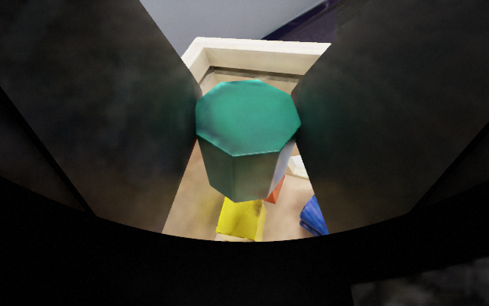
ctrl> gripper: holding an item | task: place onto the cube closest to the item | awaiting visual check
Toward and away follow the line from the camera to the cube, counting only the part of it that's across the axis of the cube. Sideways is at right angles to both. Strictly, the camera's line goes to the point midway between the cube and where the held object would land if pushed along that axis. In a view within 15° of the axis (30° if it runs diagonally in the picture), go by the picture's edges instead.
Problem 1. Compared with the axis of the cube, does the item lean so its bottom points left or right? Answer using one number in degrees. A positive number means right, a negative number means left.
-11
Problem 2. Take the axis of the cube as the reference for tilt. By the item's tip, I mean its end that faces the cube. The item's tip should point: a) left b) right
b
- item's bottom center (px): (245, 167)
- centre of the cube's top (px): (239, 215)
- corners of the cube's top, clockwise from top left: (225, 193), (262, 199), (254, 240), (214, 232)
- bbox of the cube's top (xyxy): [214, 193, 262, 240]
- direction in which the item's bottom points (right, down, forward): [-0.02, 0.56, 0.83]
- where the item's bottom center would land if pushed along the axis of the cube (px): (261, 205)
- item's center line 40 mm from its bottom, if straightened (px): (223, 115)
